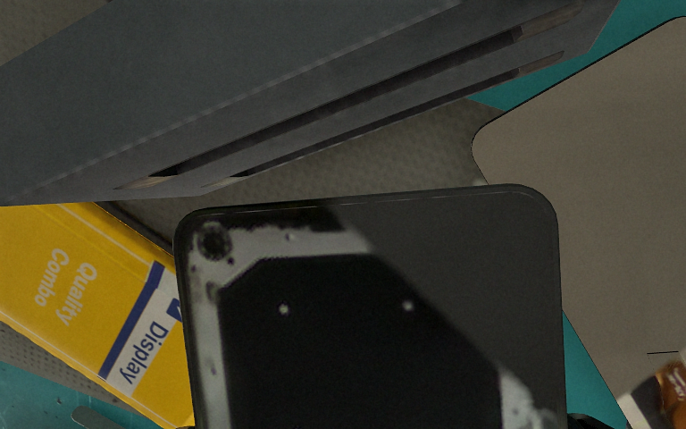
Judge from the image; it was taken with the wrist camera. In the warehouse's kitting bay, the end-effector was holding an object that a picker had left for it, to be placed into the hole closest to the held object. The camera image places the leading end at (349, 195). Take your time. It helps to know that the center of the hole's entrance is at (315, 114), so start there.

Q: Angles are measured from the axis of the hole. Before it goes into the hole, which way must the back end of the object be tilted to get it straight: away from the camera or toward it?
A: The back end must be tilted 7.3° toward the camera.
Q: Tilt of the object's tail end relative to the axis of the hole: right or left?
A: Left
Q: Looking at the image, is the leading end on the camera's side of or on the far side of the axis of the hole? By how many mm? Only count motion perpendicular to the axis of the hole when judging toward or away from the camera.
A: 0.1 mm to the camera's side
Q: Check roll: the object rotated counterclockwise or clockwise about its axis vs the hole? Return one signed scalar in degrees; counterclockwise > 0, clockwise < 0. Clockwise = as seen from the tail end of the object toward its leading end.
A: -9.0
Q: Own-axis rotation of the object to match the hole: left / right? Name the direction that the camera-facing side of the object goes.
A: Left
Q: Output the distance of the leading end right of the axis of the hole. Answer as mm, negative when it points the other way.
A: 1.7
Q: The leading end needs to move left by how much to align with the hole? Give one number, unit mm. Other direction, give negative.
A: 1.7
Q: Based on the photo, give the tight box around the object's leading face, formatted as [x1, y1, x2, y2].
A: [193, 182, 532, 208]
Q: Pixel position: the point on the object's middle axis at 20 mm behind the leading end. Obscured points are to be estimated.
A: (358, 293)
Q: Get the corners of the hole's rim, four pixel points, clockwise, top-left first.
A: (146, 176), (524, 23), (522, 38), (172, 176)
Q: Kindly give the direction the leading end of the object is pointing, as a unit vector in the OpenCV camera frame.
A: [-0.09, -0.99, -0.10]
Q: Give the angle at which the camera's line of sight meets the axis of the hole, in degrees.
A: 76.1
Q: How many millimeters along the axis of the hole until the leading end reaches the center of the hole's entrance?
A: 17.8 mm
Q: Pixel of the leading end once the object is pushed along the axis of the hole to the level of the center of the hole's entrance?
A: (324, 111)
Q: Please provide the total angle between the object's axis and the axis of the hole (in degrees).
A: 13.7
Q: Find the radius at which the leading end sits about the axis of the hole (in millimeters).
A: 1.7
